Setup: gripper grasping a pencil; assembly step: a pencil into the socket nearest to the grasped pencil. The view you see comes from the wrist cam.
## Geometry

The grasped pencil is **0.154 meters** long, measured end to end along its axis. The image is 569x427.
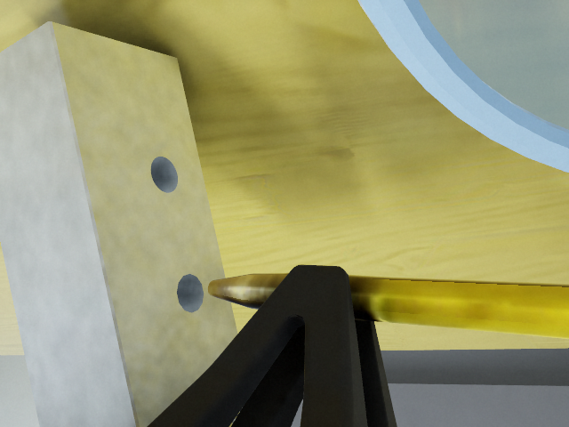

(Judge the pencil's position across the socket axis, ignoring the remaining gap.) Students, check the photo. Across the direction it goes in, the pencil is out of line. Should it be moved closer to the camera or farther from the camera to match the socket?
Farther

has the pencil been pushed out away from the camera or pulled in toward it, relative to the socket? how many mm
pulled in toward the camera, 3.9 mm

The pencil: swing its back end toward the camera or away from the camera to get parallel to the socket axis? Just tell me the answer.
away

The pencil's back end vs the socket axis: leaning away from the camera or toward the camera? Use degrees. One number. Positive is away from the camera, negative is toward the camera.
-5

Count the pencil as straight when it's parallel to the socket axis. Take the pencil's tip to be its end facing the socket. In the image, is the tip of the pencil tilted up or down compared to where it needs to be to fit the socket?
up

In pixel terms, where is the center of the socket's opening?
x=190, y=293

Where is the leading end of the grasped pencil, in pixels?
x=213, y=288

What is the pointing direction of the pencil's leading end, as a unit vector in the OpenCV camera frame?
[-0.82, 0.04, 0.57]

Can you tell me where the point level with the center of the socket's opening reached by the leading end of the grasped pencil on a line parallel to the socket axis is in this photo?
x=182, y=293
